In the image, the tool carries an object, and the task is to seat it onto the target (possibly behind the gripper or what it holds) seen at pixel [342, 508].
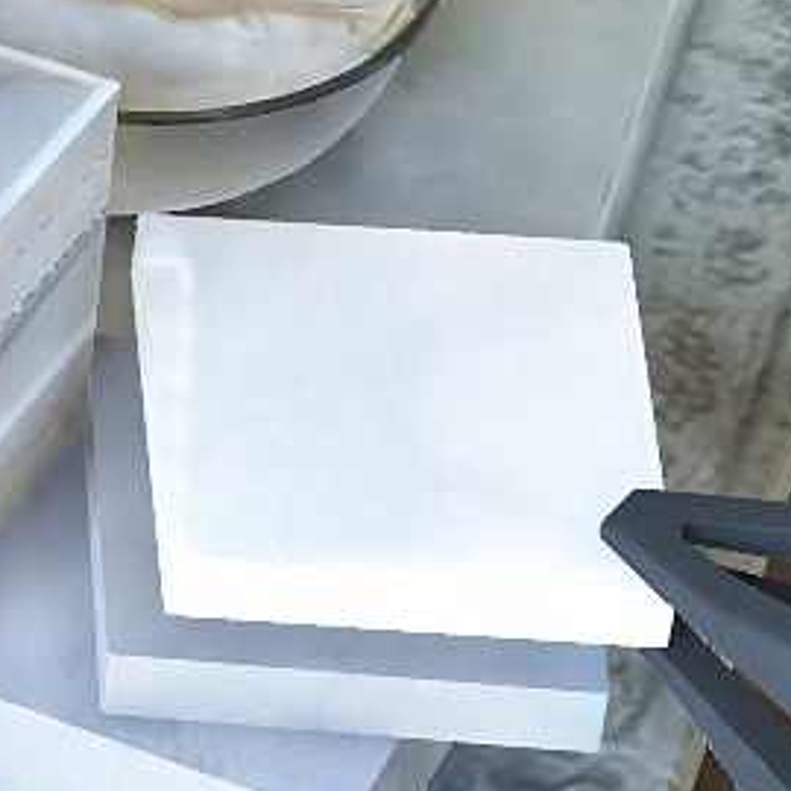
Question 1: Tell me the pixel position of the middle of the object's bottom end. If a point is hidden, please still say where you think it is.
(392, 454)
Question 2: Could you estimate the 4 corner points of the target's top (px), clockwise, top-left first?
(86, 334), (576, 362), (612, 692), (92, 664)
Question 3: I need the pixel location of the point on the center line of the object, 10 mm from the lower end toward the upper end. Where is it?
(399, 416)
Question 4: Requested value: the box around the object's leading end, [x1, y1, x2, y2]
[132, 270, 668, 646]
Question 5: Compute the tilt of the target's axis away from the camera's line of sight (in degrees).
51
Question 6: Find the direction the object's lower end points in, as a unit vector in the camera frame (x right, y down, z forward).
[-0.10, 0.75, 0.66]
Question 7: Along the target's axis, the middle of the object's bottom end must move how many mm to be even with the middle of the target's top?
13.5 mm
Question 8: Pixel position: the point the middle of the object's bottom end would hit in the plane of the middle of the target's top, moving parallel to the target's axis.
(385, 507)
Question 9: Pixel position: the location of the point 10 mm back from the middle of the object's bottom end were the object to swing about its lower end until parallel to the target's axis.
(398, 414)
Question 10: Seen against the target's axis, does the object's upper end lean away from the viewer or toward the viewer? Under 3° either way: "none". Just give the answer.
Toward
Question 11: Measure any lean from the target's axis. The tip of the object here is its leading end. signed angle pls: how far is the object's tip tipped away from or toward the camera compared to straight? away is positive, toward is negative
+4°
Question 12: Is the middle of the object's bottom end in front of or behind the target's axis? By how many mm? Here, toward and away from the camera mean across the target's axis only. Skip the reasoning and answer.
2.1 mm behind
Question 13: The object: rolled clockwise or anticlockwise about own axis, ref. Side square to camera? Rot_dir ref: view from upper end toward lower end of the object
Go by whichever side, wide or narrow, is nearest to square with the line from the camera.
Anticlockwise
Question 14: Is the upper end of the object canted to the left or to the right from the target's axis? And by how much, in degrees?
1° right
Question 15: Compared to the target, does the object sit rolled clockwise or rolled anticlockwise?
Anticlockwise
